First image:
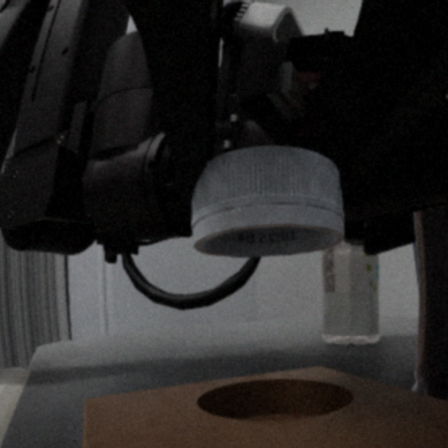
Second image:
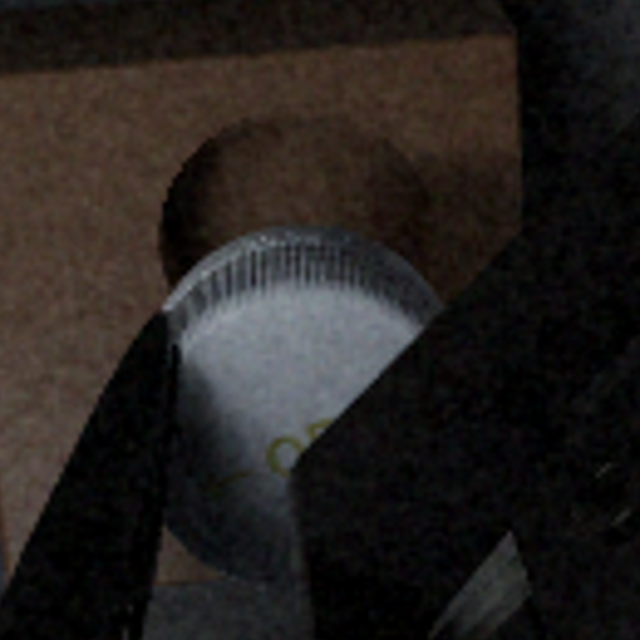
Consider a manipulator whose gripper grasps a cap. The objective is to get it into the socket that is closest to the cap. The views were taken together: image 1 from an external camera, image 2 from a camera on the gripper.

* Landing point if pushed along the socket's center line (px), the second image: [295, 241]
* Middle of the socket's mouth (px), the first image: [275, 395]
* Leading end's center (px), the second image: [302, 370]
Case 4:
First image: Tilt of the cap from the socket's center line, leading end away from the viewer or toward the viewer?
Toward
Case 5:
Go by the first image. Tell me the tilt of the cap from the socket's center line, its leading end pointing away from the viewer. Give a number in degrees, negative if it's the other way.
-4.0
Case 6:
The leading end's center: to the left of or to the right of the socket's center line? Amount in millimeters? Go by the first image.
0.2 mm left
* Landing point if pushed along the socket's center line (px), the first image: [274, 396]
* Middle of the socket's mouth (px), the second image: [297, 240]
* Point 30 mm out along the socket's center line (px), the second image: [304, 363]
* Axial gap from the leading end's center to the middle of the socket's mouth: 31.1 mm
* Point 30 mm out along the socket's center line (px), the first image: [270, 249]
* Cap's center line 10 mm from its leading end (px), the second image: [305, 417]
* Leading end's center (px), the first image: [269, 244]
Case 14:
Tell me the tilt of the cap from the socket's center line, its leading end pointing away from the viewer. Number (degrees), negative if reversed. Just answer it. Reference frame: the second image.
4.2
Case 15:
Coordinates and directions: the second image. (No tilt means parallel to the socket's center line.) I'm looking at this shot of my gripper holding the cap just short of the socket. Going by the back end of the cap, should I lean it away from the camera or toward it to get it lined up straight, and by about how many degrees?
Away from the camera, 4.2°
